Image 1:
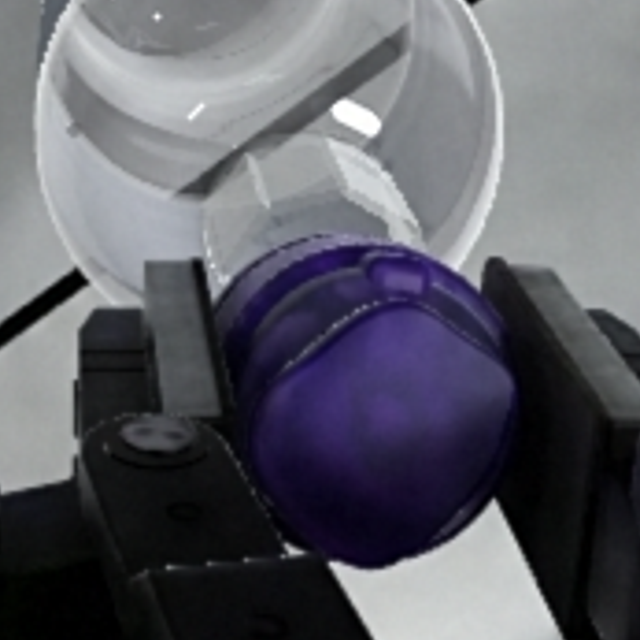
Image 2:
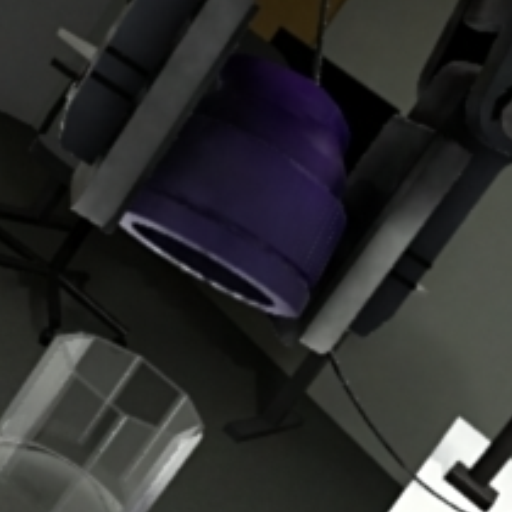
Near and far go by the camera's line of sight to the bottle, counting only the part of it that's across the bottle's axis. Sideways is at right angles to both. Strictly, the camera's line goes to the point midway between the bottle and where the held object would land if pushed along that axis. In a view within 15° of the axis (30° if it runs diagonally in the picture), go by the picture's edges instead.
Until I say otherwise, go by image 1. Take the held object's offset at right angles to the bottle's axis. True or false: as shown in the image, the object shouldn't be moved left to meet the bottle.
True
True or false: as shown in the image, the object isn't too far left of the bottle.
False
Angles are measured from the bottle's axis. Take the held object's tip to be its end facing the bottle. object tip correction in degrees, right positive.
6
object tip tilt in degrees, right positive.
-6
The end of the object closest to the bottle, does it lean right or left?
It leans left.
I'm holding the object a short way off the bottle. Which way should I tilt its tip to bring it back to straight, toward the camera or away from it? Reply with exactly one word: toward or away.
toward
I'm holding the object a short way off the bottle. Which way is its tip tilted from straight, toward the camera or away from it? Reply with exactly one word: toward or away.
away
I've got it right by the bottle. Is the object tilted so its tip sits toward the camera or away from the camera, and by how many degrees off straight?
Tip away from the camera, 18°
